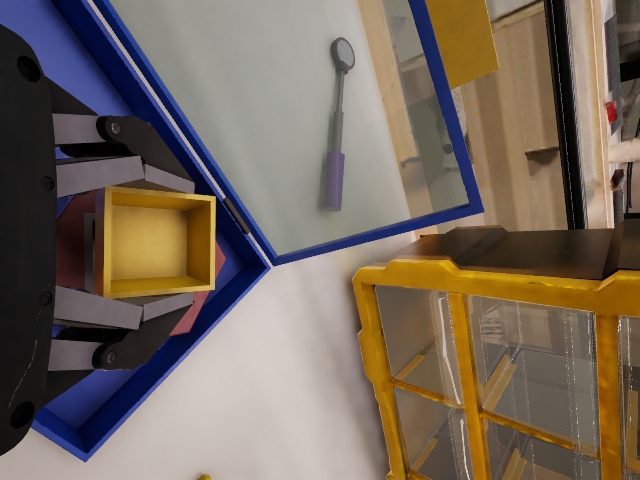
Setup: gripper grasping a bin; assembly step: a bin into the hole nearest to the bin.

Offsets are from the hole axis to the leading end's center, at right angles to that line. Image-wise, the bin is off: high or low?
High

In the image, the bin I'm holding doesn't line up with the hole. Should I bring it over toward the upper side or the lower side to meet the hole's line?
lower

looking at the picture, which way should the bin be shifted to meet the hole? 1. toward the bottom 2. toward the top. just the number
1

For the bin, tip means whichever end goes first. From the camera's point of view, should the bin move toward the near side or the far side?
Toward the far side.

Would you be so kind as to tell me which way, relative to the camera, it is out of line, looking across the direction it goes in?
Toward the camera

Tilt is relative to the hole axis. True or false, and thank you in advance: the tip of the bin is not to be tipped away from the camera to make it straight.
True

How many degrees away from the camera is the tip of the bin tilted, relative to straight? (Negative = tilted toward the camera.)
4°

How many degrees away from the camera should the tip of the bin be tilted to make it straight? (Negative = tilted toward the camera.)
-4°
